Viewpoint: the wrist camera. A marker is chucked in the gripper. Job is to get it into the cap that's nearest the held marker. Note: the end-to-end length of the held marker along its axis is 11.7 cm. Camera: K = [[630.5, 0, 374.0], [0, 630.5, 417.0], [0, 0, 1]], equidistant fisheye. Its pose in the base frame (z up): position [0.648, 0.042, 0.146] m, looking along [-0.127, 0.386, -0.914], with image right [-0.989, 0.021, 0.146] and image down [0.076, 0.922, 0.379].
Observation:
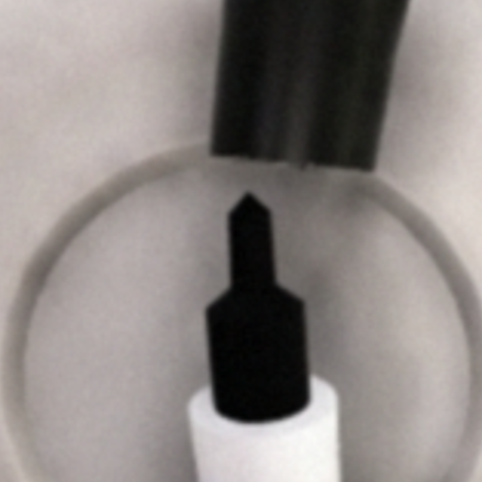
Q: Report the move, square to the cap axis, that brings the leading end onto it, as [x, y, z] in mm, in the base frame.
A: [-3.7, 0.5, -4.9]
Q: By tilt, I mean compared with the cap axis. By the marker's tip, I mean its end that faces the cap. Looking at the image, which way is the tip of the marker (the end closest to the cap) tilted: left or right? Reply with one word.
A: left
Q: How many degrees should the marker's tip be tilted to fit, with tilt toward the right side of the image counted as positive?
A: 8°
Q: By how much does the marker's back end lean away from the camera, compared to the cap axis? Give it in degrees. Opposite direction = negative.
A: 5
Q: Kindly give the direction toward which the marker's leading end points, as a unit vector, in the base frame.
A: [-0.01, -1.00, 0.09]
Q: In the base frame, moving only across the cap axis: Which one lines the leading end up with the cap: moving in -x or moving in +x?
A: -x
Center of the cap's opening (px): (292, 162)
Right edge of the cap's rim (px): (346, 168)
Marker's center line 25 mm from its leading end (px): (265, 435)
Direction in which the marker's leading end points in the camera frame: [0.00, -0.89, -0.46]
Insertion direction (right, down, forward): [0.14, -0.92, -0.37]
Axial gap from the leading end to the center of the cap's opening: 3 mm
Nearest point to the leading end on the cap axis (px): (288, 192)
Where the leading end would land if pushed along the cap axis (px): (252, 158)
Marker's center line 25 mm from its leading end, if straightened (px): (229, 444)
